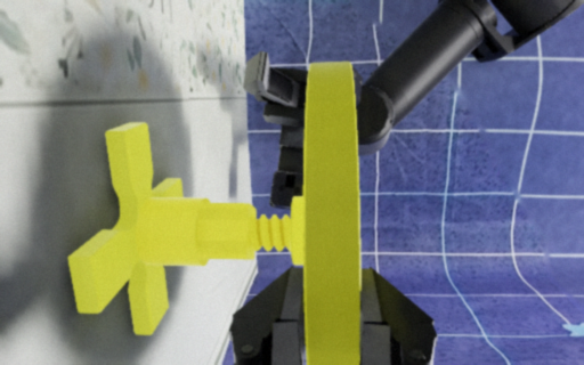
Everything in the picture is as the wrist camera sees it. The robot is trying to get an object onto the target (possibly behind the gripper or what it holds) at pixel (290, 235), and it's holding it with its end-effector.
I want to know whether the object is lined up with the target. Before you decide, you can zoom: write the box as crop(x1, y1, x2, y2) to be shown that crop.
crop(260, 150, 380, 270)
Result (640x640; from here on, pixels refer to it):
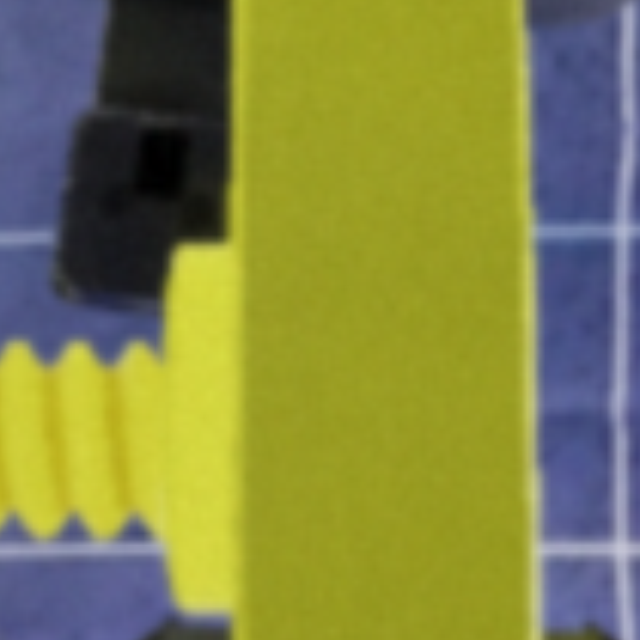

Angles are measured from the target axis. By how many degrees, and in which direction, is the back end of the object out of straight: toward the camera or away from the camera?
2°, toward the camera

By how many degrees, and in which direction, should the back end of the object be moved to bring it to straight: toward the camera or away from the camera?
2°, away from the camera
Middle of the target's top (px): (163, 451)
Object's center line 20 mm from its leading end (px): (357, 425)
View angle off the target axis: 86°
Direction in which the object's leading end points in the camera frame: [-1.00, 0.01, 0.10]
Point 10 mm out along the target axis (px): (252, 452)
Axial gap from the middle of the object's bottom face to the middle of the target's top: 1.7 mm
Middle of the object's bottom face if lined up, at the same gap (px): (178, 451)
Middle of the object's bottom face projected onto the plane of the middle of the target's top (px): (164, 425)
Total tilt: 2°
